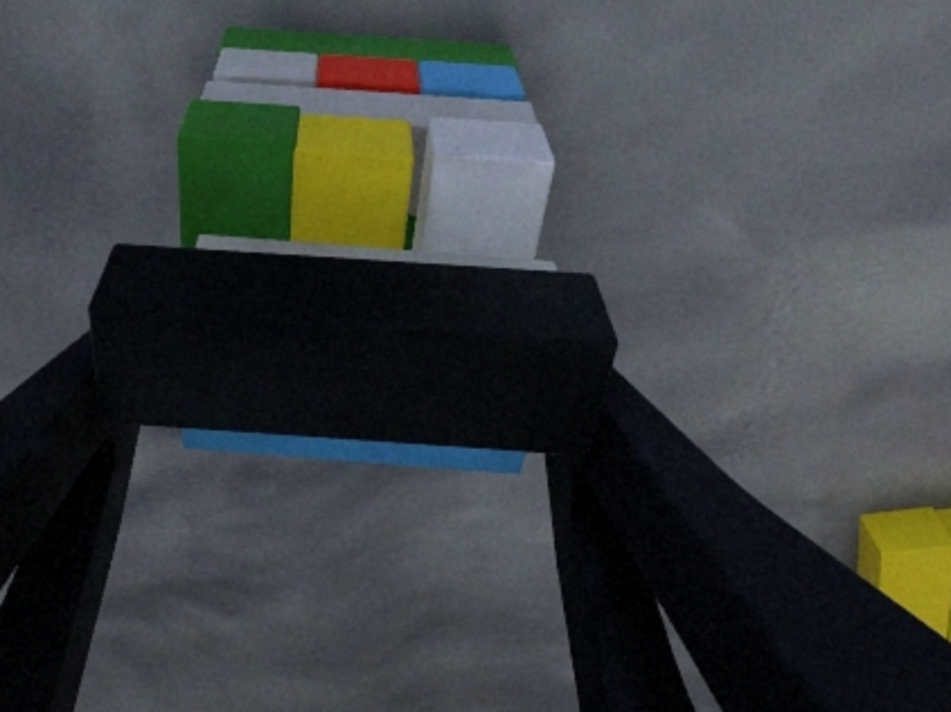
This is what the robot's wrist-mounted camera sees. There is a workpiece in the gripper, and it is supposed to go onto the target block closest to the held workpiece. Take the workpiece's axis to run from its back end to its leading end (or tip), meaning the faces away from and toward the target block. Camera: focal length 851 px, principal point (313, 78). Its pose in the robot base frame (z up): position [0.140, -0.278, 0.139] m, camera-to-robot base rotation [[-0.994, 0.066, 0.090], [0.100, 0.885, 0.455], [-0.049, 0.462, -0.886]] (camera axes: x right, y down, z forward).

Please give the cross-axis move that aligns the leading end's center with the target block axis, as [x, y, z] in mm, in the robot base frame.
[0.2, 3.0, 0.0]
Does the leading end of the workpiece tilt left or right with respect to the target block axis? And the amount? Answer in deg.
0°
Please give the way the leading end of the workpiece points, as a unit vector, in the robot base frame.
[0.00, 0.00, -1.00]
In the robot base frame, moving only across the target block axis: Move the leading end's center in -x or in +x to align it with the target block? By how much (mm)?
+x, 0.2 mm
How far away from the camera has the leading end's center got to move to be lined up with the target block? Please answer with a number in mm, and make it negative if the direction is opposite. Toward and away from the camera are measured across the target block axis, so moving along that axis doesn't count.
+3.0
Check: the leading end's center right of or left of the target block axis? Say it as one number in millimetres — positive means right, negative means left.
-0.1
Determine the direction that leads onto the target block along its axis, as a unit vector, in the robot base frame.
[0.00, 0.00, -1.00]
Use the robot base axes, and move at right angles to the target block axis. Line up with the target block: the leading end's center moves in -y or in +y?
+y
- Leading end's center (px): (348, 313)
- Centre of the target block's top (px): (350, 200)
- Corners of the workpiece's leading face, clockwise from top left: (113, 240), (595, 271), (567, 382), (123, 352)
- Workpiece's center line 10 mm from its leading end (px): (346, 384)
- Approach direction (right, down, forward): [0.05, -0.46, 0.89]
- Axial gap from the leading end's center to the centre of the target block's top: 25.4 mm
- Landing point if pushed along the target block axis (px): (350, 182)
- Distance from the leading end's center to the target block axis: 3.0 mm
